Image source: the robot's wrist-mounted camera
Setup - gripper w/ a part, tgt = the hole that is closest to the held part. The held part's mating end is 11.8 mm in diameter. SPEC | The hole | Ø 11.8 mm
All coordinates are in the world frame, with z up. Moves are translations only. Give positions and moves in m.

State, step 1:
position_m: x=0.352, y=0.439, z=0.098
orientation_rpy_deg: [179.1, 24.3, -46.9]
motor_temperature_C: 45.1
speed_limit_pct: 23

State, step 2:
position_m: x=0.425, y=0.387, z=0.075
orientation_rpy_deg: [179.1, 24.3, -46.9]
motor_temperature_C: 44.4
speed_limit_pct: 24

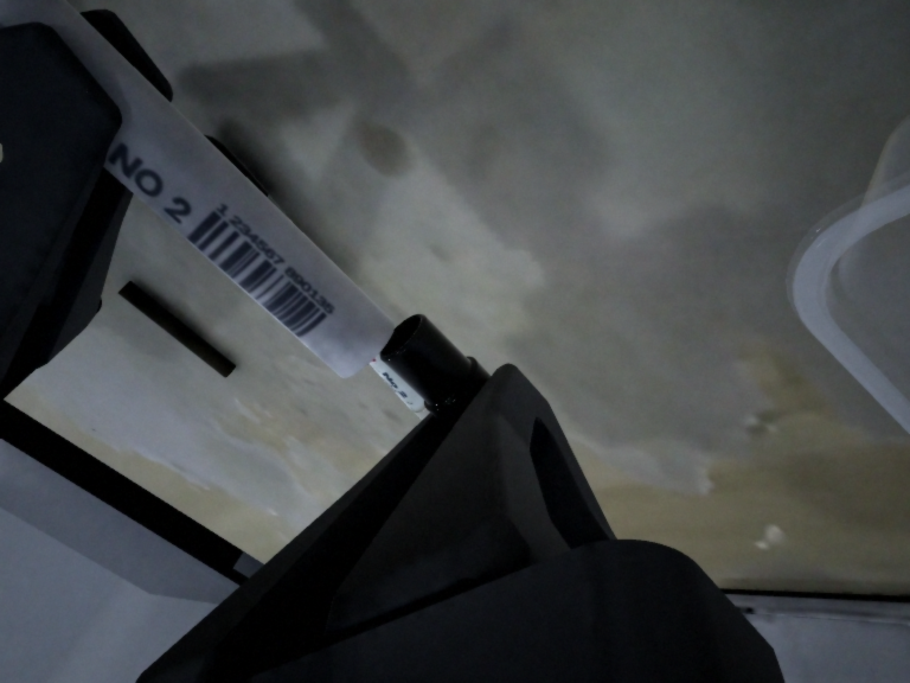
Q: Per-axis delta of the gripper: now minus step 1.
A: x=0.073, y=-0.052, z=-0.023
